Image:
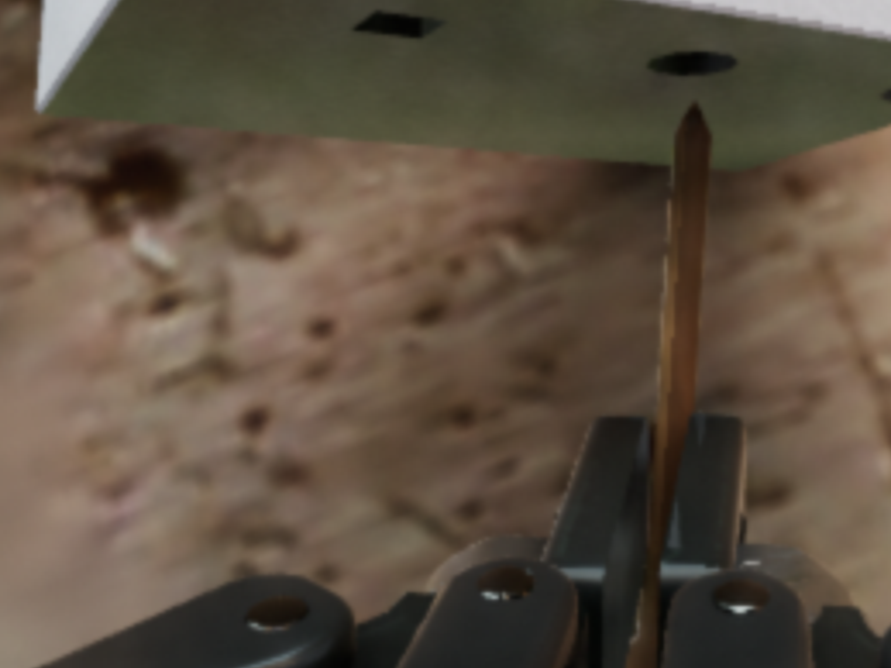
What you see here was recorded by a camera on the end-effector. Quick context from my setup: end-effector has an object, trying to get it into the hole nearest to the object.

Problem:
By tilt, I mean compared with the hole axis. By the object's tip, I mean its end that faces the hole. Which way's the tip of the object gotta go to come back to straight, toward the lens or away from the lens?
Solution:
Away
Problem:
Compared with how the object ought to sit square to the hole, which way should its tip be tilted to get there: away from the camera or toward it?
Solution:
Away from the camera
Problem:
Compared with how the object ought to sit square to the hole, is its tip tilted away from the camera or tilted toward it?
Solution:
Toward it
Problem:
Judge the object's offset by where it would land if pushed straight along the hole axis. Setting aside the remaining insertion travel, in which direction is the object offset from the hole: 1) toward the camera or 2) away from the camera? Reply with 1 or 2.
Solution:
2
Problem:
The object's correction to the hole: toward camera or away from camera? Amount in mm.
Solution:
Toward camera, 6 mm.
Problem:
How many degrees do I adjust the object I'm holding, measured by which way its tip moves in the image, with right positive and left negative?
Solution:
-5°
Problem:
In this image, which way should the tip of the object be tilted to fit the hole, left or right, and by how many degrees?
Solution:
Left, 5 degrees
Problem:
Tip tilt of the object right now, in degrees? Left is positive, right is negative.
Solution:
-5°
